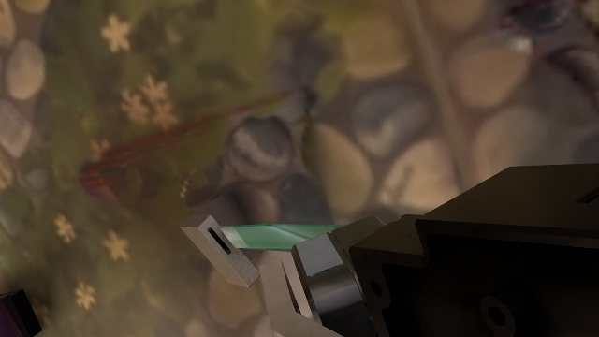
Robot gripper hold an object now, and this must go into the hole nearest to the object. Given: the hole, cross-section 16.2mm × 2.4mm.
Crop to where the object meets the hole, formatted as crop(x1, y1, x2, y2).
crop(190, 190, 290, 290)
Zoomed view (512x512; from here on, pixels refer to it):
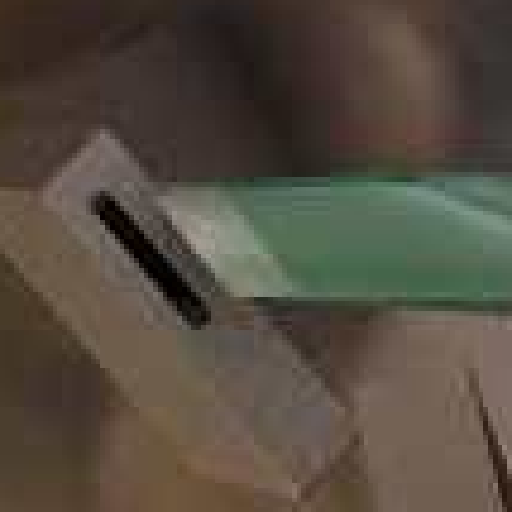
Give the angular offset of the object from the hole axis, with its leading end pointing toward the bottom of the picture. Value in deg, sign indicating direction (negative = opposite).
1
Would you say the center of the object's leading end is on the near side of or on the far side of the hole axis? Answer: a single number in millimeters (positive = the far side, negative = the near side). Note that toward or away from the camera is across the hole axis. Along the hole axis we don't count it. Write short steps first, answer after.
Leading end at (193, 239), hole at (150, 260)
Gap along the axis ≈ 3.0 mm
Pushed straight in, it lands at (182, 238)
Its miss has a component of 29.0 px to the far side
Scale that way ≈ 8.81 px/mm
Offset = 29.0 / 8.81 = 3.3 mm
Final answer: 3.3
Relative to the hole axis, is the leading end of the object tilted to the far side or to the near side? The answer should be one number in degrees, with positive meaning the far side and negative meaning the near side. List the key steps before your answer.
If it were straight, the object would be seen about 23° from end-on
It's seen about 26° from end-on
Its tail end leans 26 - 23 = 3° to the far side, so its leading end points to the near side
Final answer: -3
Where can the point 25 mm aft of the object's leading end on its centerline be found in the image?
(305, 243)
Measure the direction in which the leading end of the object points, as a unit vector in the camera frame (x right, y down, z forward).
[-0.53, 0.07, 0.84]
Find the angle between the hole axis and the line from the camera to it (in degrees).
22
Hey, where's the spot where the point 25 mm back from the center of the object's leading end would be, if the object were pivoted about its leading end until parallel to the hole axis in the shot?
(291, 248)
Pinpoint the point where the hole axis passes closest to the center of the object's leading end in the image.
(161, 261)
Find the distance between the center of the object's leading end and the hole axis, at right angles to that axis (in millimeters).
4.2
